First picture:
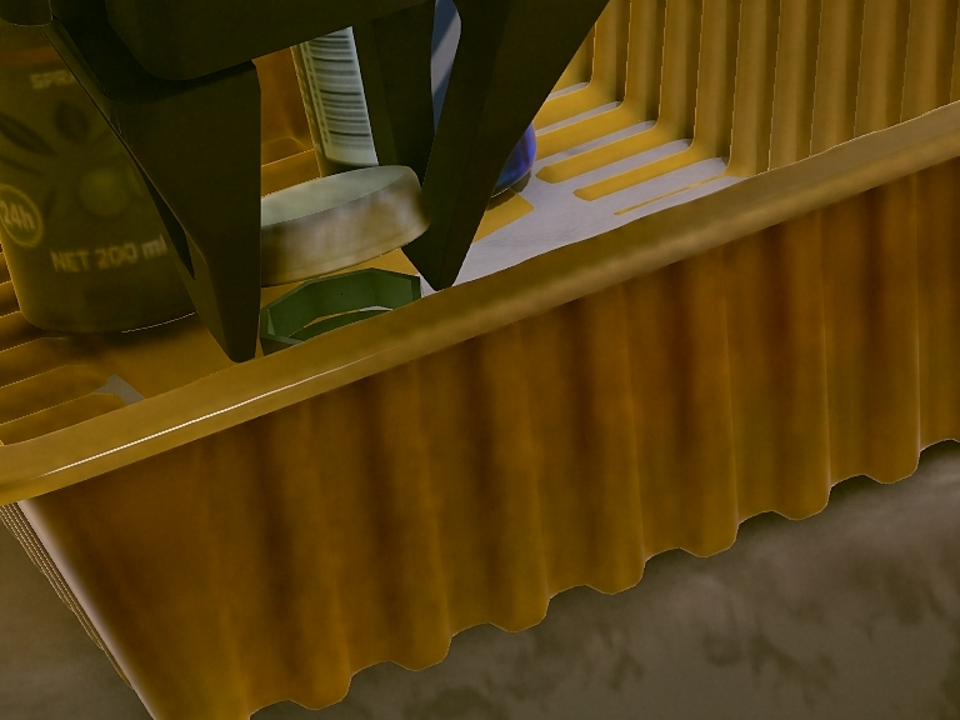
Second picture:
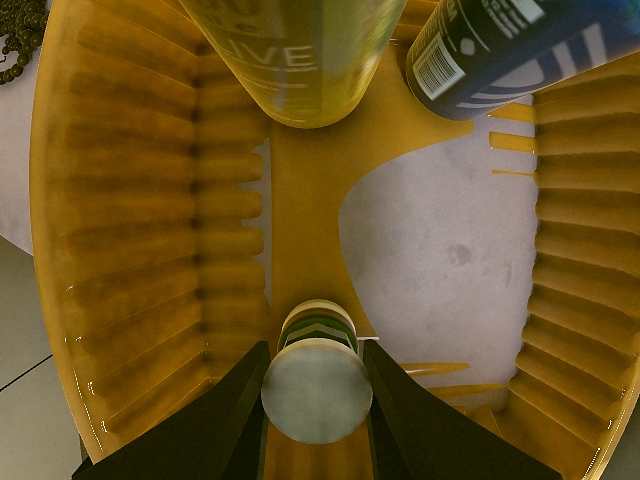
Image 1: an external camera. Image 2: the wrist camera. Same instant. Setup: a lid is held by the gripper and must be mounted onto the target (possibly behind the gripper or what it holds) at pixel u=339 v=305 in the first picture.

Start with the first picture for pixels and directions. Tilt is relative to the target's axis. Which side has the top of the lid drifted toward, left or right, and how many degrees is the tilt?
Left, 3°
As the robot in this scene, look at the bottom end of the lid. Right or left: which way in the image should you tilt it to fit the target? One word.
left
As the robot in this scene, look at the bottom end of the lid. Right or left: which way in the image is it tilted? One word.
right
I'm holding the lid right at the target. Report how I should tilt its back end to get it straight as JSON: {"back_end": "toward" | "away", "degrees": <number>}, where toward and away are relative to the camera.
{"back_end": "toward", "degrees": 11}
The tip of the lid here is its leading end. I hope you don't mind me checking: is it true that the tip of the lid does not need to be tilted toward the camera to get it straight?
Yes
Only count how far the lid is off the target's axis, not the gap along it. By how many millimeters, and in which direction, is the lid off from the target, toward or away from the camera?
2 mm toward the camera
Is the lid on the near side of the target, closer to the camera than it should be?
Yes
